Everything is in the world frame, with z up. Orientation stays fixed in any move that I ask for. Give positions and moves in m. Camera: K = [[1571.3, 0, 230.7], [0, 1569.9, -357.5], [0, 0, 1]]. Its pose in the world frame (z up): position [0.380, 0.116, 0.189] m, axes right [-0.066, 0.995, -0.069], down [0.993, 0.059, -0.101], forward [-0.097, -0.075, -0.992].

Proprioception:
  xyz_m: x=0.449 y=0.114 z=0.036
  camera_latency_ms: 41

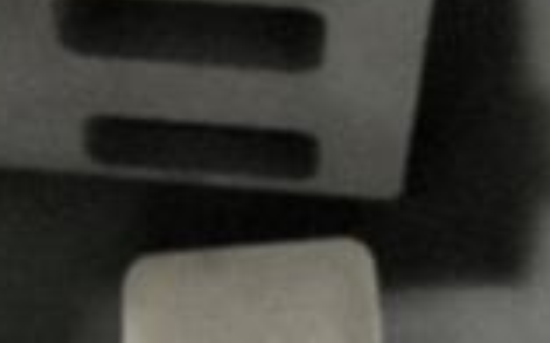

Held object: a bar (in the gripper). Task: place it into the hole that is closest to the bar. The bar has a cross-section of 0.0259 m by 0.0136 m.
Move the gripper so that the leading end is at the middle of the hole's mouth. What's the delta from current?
x=-0.009 y=-0.007 z=-0.010

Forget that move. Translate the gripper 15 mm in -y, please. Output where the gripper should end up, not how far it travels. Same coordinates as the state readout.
x=0.449 y=0.099 z=0.036

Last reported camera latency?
41 ms
